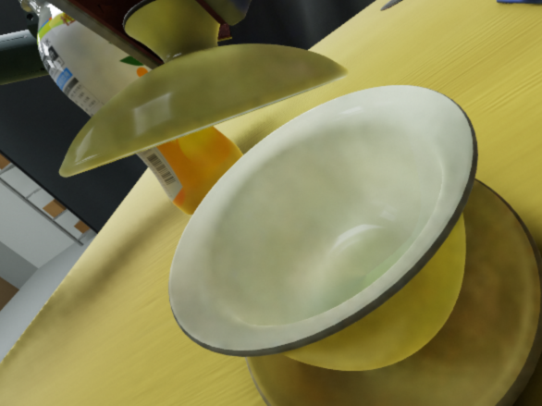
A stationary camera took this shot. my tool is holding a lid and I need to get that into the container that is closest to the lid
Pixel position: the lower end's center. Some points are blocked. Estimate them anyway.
(217, 123)
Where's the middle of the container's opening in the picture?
(291, 176)
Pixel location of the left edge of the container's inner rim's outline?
(174, 270)
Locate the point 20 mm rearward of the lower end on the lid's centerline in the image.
(191, 54)
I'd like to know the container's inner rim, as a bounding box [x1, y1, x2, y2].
[175, 88, 465, 341]
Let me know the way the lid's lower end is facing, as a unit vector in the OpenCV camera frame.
[0.34, 0.93, 0.11]
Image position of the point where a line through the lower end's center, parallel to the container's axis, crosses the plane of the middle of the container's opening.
(268, 185)
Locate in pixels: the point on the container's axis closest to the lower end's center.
(240, 109)
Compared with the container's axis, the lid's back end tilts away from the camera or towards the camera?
away
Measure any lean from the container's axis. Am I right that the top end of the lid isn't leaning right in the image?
No
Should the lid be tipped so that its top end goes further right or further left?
left
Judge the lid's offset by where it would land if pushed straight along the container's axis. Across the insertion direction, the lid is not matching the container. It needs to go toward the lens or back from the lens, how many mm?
Toward the lens, 4.7 mm.
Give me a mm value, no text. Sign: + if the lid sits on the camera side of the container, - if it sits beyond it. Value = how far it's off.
-4.7
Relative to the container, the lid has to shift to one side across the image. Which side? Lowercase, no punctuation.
right
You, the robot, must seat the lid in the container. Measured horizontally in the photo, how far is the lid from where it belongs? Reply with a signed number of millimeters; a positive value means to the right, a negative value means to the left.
-7.3 mm
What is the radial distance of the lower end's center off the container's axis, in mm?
8.7 mm
